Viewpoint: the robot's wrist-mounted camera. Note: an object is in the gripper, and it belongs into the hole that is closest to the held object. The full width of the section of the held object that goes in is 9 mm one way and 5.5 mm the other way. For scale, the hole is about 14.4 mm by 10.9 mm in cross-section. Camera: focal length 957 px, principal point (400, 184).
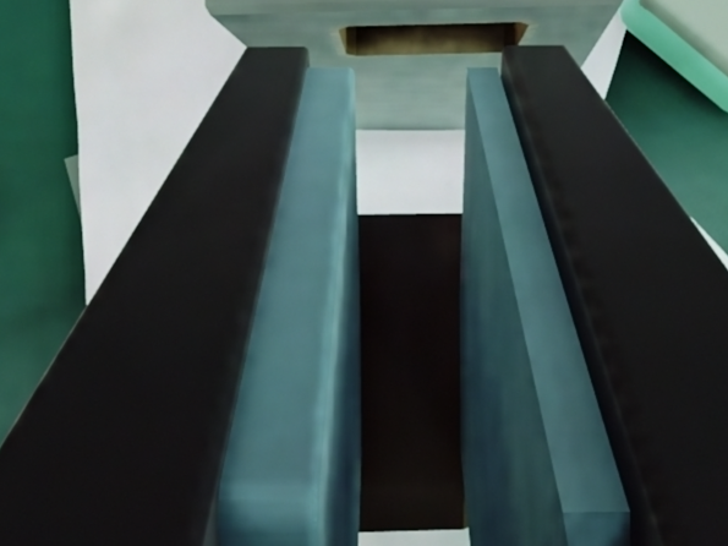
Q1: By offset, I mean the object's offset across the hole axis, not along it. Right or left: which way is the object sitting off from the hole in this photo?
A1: left
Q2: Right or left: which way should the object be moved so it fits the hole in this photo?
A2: right
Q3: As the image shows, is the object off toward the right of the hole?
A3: No
